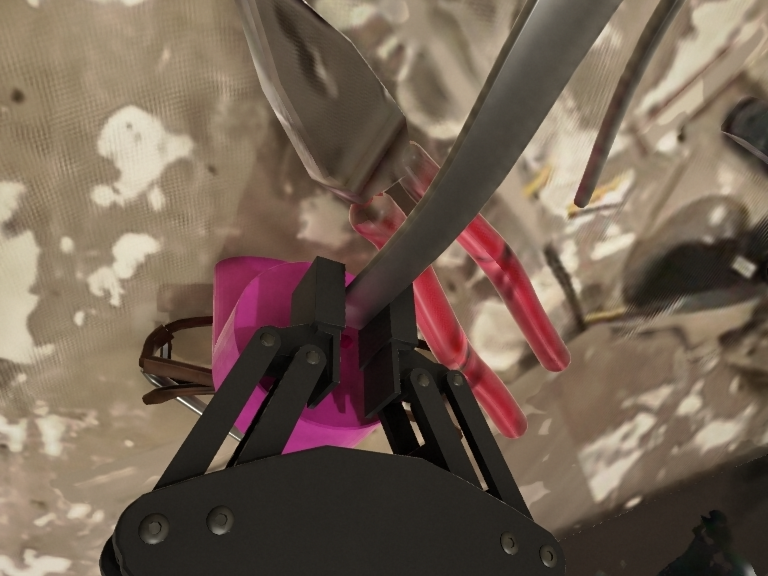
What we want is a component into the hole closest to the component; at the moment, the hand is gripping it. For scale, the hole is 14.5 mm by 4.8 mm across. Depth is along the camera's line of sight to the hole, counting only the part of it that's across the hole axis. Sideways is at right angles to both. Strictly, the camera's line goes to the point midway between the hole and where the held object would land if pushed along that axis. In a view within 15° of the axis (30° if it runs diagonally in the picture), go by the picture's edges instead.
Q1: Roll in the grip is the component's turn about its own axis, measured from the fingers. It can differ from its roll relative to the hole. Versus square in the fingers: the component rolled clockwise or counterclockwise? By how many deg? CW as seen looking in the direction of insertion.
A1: 4.4° clockwise

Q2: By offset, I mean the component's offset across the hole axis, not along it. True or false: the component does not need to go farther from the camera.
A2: False

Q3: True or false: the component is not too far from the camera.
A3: True

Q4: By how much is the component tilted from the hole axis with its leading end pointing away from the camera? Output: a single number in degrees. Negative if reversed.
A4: +7.5

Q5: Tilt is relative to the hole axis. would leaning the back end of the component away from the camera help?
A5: yes
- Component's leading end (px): (343, 320)
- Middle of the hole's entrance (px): (330, 337)
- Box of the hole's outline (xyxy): [307, 326, 353, 348]
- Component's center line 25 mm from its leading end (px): (381, 272)
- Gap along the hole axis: 12 mm
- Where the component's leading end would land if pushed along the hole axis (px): (325, 343)
